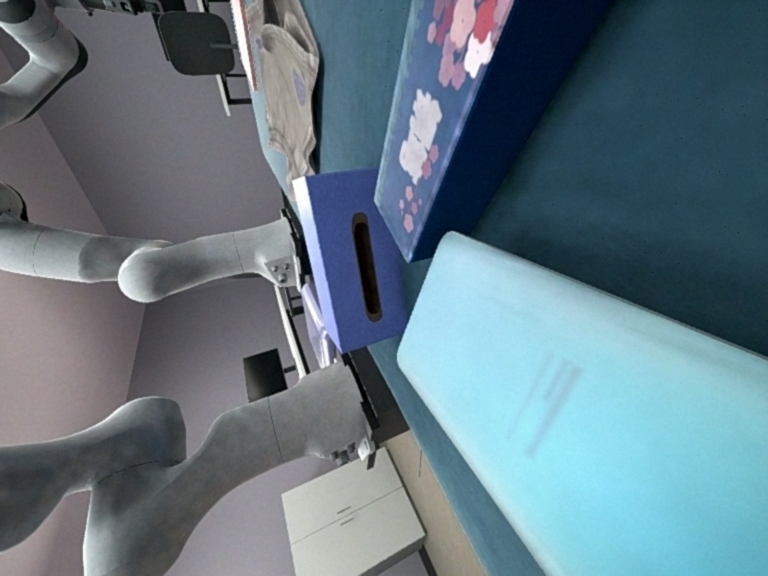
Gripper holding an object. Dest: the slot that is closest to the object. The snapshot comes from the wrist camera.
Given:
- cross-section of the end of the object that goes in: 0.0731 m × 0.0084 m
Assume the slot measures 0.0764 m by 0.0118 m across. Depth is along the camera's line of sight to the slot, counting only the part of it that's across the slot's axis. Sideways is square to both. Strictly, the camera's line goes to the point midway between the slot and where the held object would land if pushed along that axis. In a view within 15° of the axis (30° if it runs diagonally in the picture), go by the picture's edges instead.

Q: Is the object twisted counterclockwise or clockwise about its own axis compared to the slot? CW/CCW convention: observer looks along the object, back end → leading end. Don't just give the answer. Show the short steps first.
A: Across its leading end, its midline runs from (398,357) to (445,234)
Matched to the slot, that would run from (422,353) to (417,234)
So it's rolled about 25° clockwise
=> Clockwise
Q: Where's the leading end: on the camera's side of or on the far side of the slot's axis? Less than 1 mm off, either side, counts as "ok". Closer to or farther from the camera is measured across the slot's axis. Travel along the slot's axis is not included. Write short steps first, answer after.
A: Leading end at (420,299), slot at (367,270)
Gap along the axis ≈ 101.6 mm
Pushed straight in, it lands at (354,263)
Its miss has a component of 14.2 px towards the camera
Scale that way ≈ 1.17 px/mm
Offset = 14.2 / 1.17 = 12.1 mm
=> Camera's side
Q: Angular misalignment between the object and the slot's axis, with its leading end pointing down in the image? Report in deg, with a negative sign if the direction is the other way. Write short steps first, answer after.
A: Leading end at (420,299)
50 mm back along its center line: (487,355)
If it were straight, that would be at (492,338)
The difference has a component of 17.0 px down in the image
At about 2.8 px/mm, that's 17.0 / 2.8 = 6.1 mm
Its back end leans asin(6.1 / 50) = 7° that way, so its leading end points up in the image
=> -7
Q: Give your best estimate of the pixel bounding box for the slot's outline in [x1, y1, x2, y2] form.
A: [354, 222, 379, 313]
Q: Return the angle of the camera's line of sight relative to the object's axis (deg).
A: 39 degrees
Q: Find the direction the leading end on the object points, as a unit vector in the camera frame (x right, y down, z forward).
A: [-0.38, -0.37, 0.84]
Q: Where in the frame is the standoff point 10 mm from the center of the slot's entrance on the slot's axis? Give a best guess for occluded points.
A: (371,273)
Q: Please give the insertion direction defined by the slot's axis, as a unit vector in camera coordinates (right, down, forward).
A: [-0.40, -0.25, 0.88]
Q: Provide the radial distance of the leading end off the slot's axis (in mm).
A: 12.1 mm
